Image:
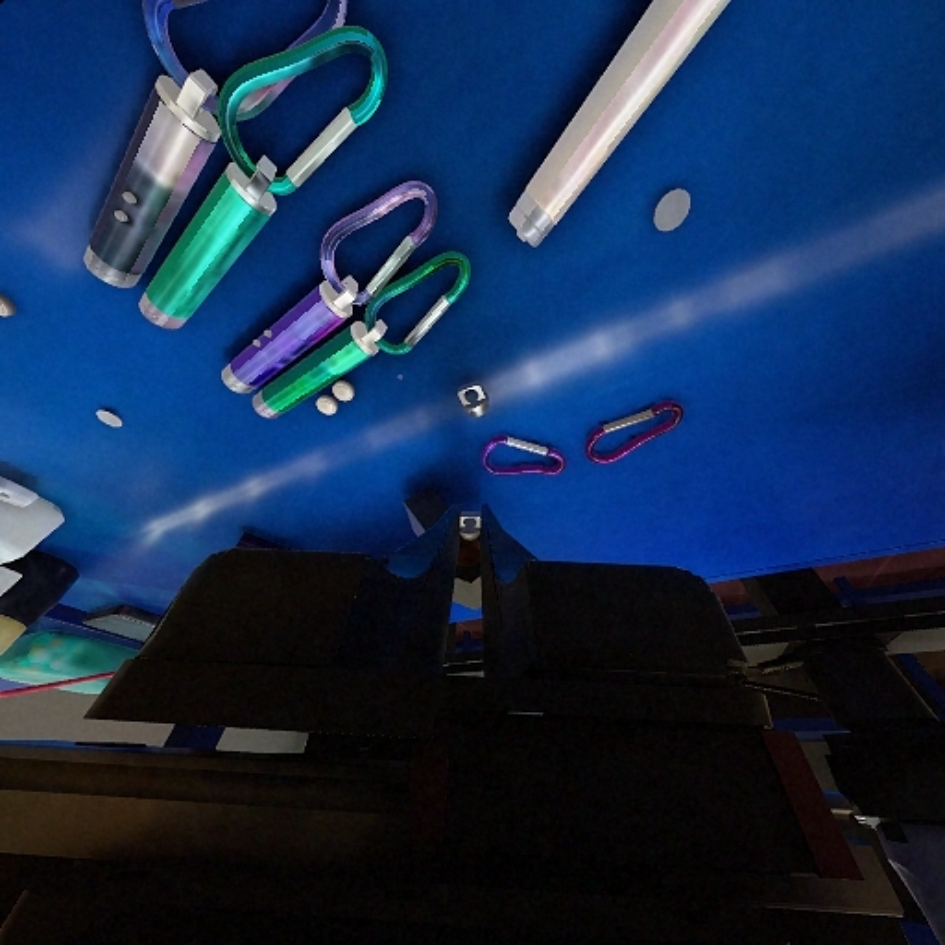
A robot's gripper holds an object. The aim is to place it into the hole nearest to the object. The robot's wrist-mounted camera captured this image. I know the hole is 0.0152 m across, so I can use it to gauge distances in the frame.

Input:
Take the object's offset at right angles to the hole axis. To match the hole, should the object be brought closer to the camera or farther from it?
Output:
Closer
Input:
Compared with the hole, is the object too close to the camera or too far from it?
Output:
Too far
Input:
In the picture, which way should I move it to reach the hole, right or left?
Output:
left
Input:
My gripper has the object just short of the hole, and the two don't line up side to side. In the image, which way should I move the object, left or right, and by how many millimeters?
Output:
Left, 3 mm
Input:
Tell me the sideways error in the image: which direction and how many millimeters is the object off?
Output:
Right, 3 mm
